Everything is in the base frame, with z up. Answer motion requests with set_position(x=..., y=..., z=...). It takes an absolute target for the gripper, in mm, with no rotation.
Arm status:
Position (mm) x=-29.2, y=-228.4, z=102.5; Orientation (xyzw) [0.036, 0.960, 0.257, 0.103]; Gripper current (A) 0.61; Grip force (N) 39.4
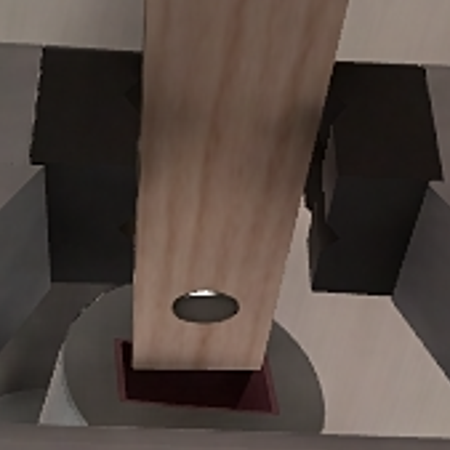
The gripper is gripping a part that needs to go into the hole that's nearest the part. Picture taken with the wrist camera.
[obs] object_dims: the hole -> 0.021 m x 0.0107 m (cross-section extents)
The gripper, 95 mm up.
set_position(x=-29.2, y=-228.4, z=197.5)
